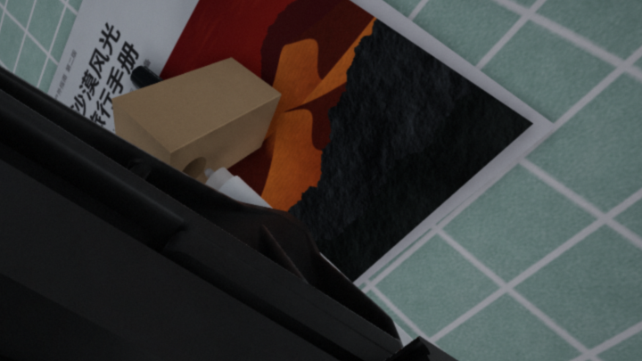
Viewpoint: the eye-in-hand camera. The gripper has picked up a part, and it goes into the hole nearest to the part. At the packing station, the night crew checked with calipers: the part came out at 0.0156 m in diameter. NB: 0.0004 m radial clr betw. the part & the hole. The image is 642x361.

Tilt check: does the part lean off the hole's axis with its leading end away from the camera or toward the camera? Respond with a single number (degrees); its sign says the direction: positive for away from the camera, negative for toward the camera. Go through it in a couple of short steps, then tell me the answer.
If it were straight, the part would be seen about 66° from end-on
It's seen about 70° from end-on
Its tail end leans 70 - 66 = 4° away from the camera, so its leading end points toward the camera
Final answer: -4

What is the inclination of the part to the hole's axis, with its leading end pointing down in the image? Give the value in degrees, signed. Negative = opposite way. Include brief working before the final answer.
Leading end at (205, 169)
10 mm back along its center line: (221, 183)
If it were straight, that would be at (221, 183)
The difference has a component of 0.5 px down in the image
At about 2.23 px/mm, that's 0.5 / 2.23 = 0.2 mm
Its tail end leans asin(0.2 / 10) = 1° that way, so its leading end points up in the image
Final answer: -1

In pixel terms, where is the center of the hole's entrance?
(192, 171)

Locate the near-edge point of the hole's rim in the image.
(186, 166)

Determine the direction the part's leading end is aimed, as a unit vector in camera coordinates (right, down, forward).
[-0.72, -0.66, 0.22]

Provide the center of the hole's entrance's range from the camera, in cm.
14.3 cm

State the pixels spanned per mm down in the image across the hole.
2.2

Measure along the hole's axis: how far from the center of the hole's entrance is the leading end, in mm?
3.2 mm

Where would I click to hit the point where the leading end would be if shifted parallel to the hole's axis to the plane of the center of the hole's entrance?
(201, 165)
